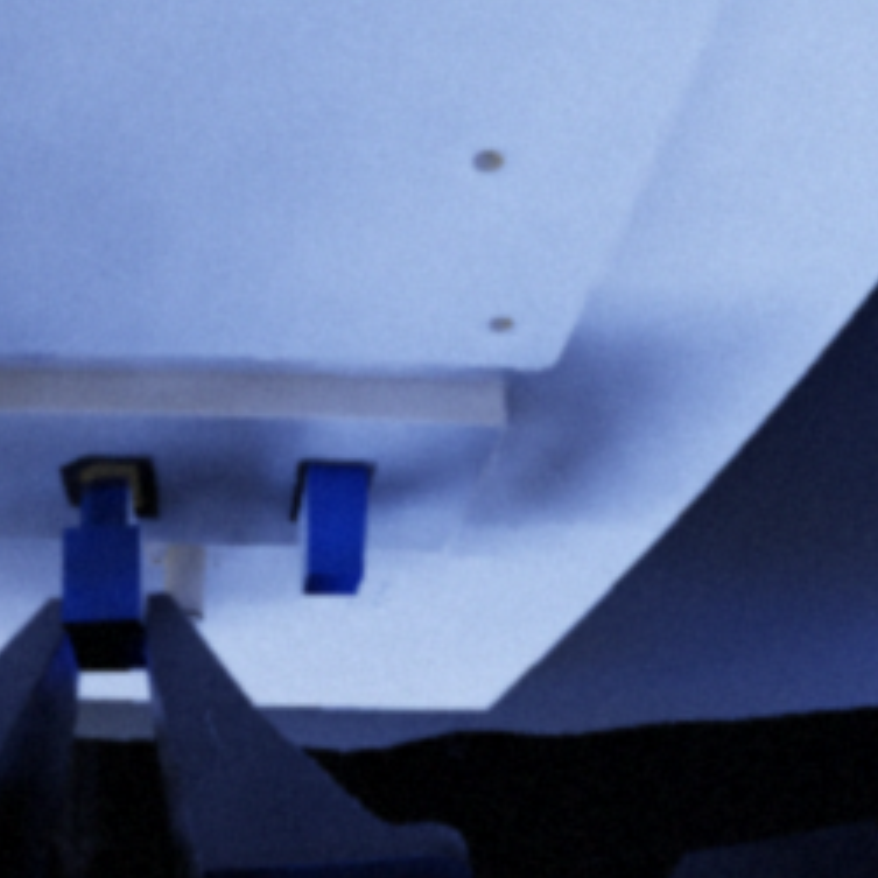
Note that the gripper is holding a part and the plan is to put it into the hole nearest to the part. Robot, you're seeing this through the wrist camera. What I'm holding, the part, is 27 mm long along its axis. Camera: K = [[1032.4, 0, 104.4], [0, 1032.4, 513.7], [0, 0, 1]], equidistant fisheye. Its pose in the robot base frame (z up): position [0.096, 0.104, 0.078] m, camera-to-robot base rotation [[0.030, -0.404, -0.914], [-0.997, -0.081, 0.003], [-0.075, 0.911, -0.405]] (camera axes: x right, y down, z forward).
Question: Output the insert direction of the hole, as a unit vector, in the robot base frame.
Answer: [0.00, 0.00, -1.00]
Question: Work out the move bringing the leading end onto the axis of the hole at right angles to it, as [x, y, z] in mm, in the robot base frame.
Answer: [1.9, -0.4, 0.0]
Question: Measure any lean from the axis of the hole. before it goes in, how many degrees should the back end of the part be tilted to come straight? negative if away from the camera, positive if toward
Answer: -7°
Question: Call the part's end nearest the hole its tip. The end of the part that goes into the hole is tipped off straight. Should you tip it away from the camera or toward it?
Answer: toward
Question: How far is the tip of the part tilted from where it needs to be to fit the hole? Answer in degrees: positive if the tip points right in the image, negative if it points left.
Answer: -4°
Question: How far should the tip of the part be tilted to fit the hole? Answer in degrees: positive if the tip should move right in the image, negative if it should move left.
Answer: +4°
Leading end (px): (108, 503)
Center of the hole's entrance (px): (112, 488)
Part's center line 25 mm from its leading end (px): (108, 638)
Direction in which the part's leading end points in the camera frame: [0.00, -0.86, 0.51]
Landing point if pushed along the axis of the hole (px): (109, 492)
